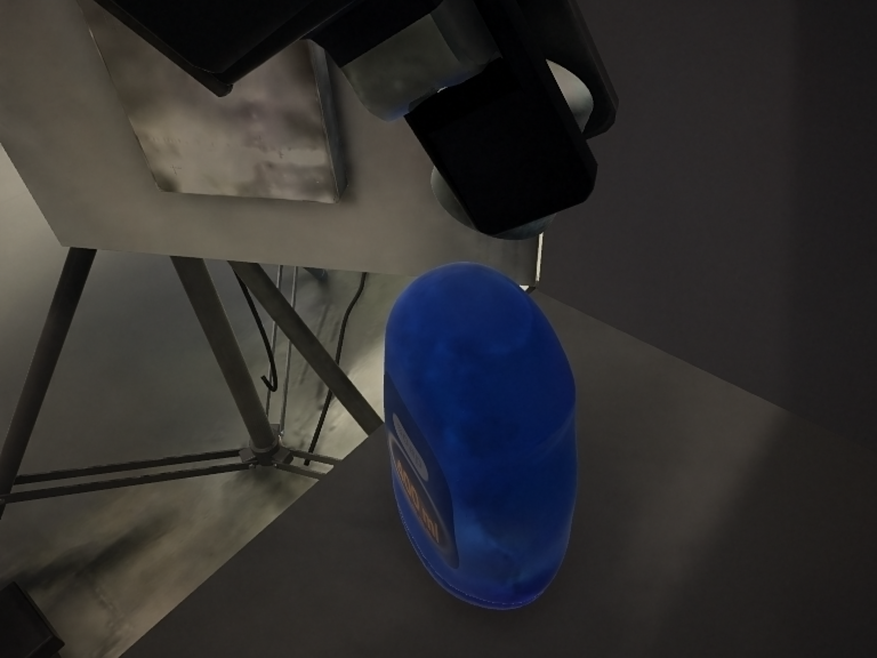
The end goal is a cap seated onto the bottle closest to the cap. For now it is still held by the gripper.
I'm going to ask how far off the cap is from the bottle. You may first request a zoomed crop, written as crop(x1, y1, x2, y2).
crop(350, 120, 640, 410)
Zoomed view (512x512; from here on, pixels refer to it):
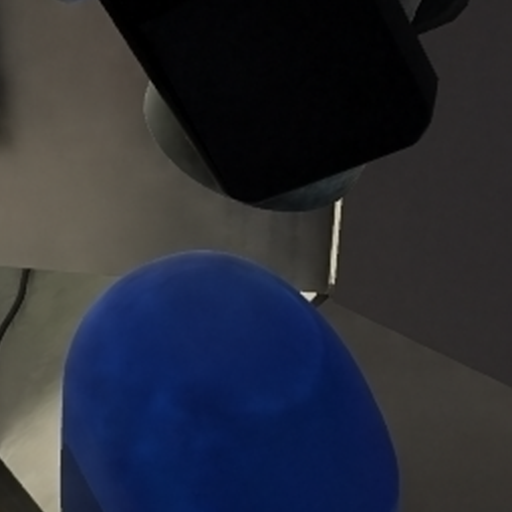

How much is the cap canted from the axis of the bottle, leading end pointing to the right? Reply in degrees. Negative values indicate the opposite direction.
-19

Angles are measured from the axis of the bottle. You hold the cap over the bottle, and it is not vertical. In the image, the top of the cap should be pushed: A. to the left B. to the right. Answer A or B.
A

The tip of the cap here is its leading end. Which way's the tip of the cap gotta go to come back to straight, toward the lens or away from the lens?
Toward

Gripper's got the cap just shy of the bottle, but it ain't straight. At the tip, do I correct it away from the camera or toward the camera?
Toward

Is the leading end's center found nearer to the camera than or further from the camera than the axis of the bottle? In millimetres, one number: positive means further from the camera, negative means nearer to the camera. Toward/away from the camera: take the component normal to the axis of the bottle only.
-2.5

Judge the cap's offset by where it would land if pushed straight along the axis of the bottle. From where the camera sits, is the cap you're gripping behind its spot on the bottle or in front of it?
In front

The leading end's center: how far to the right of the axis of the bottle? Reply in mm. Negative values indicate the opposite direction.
4.7
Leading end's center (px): [252, 134]
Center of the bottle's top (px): [212, 299]
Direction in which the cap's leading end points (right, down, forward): [-0.28, 0.62, 0.74]
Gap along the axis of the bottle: 27.0 mm
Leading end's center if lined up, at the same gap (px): [210, 122]
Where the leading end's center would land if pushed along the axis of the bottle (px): [249, 311]
